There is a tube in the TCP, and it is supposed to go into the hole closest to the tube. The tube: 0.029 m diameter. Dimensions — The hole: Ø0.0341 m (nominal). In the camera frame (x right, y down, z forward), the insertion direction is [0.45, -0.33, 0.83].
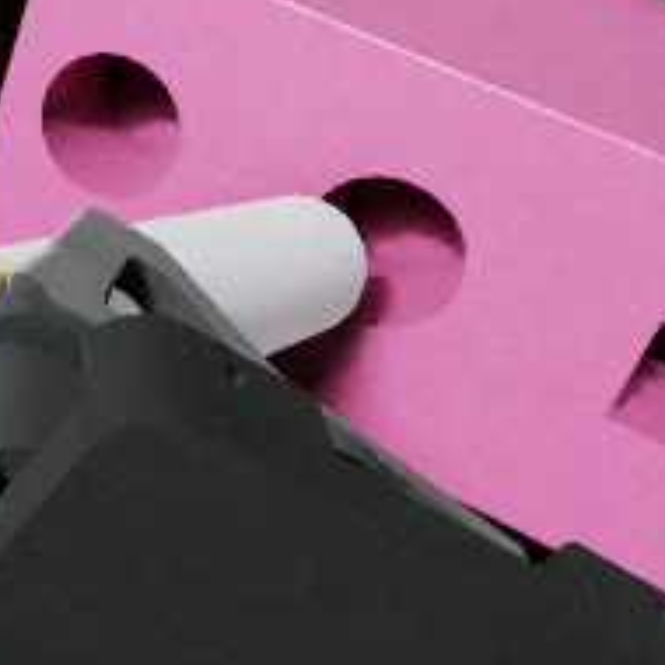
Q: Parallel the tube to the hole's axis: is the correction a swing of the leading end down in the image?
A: no

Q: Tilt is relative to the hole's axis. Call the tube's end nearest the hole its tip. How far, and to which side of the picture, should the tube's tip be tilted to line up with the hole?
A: 6.9° to the left

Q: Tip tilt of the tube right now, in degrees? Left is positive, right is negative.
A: -6.9°

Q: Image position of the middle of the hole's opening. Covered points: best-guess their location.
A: (381, 253)

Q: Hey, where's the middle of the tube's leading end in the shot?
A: (297, 264)

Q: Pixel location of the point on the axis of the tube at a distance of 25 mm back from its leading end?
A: (250, 279)

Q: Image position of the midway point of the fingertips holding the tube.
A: (61, 303)

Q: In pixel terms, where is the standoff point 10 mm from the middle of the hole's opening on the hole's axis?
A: (370, 270)

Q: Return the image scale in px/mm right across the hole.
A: 4.9

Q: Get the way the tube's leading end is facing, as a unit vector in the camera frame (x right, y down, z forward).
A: [0.54, -0.08, 0.84]

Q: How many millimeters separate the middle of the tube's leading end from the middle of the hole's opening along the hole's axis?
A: 11 mm

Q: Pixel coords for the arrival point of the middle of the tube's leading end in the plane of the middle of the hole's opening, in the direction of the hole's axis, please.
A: (312, 246)

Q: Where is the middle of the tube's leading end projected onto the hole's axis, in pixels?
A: (369, 272)
